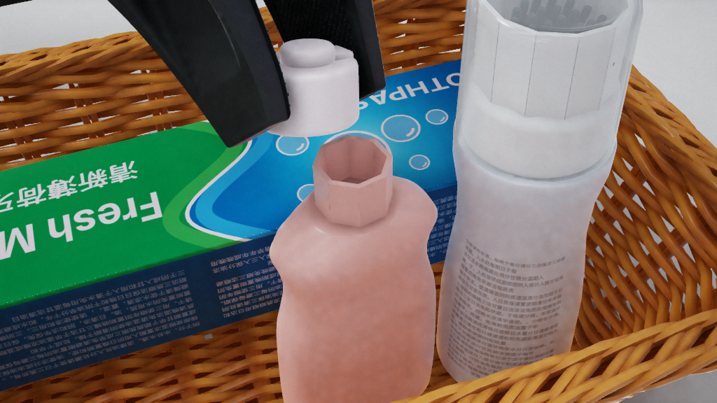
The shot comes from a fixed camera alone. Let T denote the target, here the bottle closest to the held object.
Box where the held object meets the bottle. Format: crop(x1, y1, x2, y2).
crop(180, 0, 470, 290)
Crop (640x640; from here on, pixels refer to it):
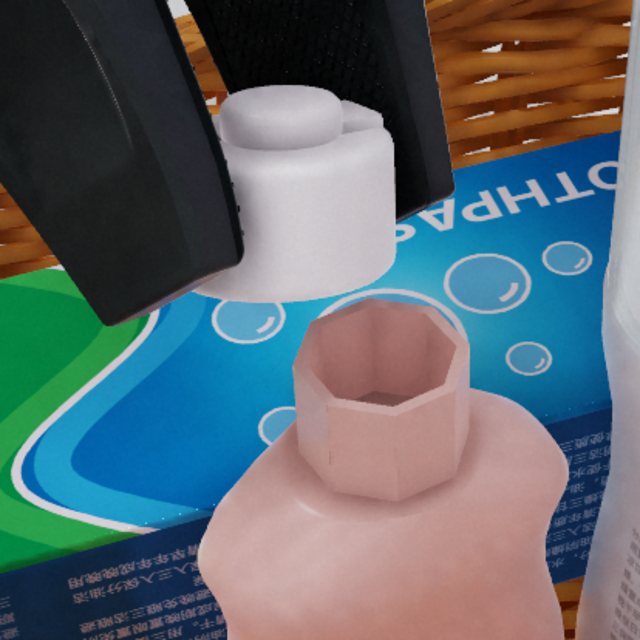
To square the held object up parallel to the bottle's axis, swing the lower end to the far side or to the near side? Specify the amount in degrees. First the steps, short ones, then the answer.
Lower end at (280, 266)
10 mm back along its center line: (275, 177)
If it were straight, that would be at (274, 192)
The difference has a component of 19.6 px to the far side
At about 5.71 px/mm, that's 19.6 / 5.71 = 3.4 mm
Its upper end leans asin(3.4 / 10) = 20° that way, so its lower end points to the near side
So: far side, 20 degrees
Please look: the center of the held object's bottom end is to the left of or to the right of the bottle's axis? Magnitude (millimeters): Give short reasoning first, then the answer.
Lower end at (280, 266), bottle at (380, 354)
Gap along the axis ≈ 13.3 mm
Pushed straight on, it lands at (286, 356)
Its miss has a component of 93.5 px left
Scale that way ≈ 8.81 px/mm
Offset = 93.5 / 8.81 = 10.6 mm
So: left, 10.6 mm
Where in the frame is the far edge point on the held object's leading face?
(279, 229)
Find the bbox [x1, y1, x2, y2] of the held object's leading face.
[163, 229, 396, 306]
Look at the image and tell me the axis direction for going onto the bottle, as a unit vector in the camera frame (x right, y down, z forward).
[0.02, 0.71, 0.70]
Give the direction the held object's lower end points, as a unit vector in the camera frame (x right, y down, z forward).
[0.02, 0.91, 0.41]
